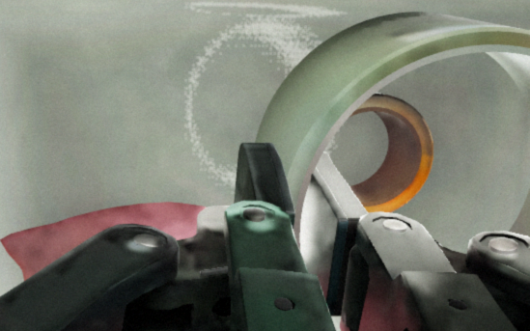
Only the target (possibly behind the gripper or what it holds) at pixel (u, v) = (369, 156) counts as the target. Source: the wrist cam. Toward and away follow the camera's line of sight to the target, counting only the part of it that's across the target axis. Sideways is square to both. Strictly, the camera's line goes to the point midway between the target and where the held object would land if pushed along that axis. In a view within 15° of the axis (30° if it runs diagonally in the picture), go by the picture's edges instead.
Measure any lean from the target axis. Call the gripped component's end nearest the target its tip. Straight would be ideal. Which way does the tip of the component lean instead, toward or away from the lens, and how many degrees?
Away from the lens, 4.1°
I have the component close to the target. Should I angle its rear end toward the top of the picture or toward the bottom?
Top
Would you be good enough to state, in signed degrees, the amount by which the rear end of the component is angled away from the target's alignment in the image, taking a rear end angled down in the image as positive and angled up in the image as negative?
+6.6°
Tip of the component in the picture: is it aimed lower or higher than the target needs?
higher
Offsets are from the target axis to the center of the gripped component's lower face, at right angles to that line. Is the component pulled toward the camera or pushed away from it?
pulled
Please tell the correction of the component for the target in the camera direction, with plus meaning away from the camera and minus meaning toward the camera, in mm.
+12 mm
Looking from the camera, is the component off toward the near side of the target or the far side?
Near side
